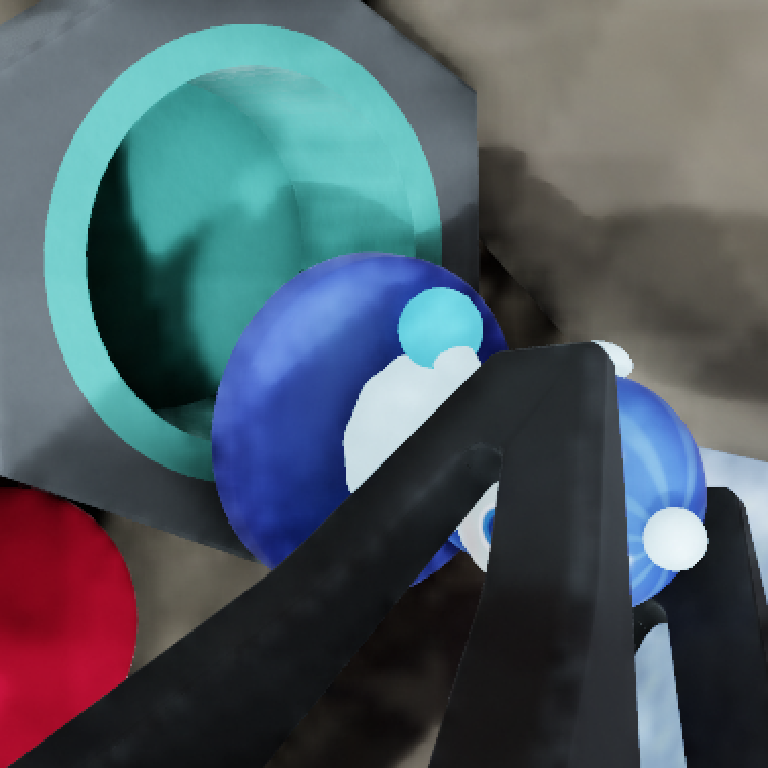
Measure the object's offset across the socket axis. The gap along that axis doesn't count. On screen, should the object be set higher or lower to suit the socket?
higher
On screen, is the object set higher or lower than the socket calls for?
lower
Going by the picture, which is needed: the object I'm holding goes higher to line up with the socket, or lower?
higher
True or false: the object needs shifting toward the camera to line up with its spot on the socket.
True
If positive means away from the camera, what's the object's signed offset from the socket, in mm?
+18.1 mm
